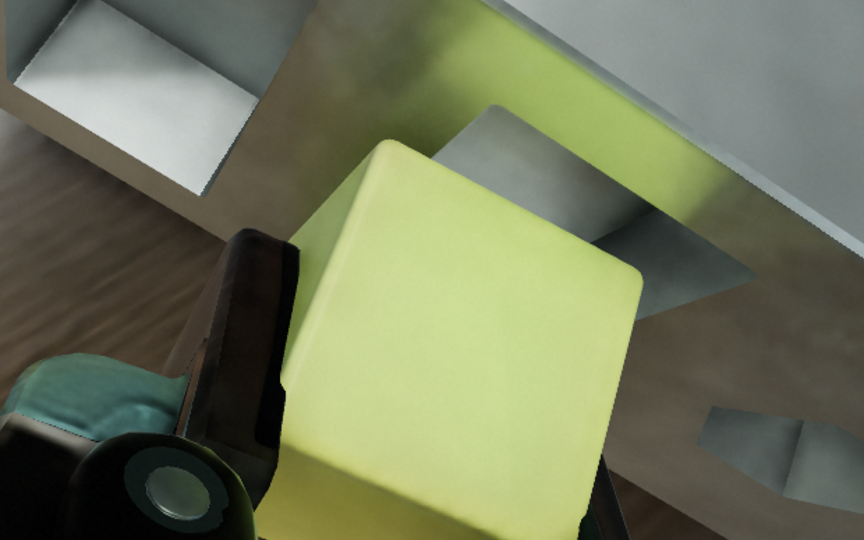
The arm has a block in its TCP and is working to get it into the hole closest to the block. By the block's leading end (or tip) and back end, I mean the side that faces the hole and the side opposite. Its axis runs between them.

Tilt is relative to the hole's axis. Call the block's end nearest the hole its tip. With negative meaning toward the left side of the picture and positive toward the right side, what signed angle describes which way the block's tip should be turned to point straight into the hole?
+6°
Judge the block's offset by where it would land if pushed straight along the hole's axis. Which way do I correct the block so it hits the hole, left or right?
right
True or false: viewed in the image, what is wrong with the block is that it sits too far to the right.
False
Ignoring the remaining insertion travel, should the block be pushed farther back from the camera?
No.
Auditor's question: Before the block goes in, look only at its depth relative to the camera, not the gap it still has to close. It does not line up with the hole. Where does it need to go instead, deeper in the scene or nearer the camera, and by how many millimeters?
Nearer the camera, 3.5 mm
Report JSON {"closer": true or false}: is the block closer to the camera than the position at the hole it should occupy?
{"closer": false}
